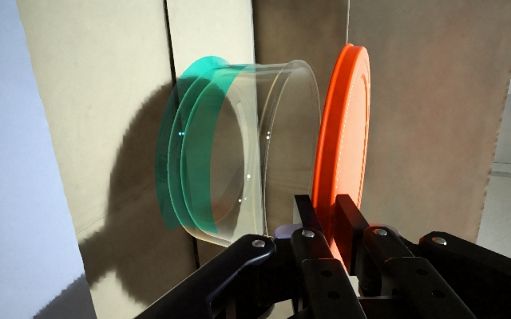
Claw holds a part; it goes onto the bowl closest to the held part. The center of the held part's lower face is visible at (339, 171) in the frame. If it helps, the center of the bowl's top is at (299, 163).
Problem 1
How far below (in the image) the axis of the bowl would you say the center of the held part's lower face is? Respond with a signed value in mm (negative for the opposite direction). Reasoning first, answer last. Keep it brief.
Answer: Leading end at (339, 171), bowl at (299, 163)
Gap along the axis ≈ 33.1 mm
Pushed straight on, it lands at (291, 165)
Its miss has a component of 2.9 px toward the bottom of the picture
Scale that way ≈ 1.39 px/mm
Offset = 2.9 / 1.39 = 2.1 mm
Answer: 2.1
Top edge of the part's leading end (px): (353, 50)
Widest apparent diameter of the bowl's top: 205 px
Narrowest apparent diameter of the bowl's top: 54 px
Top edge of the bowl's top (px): (310, 64)
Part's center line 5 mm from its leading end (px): (347, 171)
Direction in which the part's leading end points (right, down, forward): [-0.92, -0.11, 0.37]
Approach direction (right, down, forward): [-0.92, -0.10, 0.37]
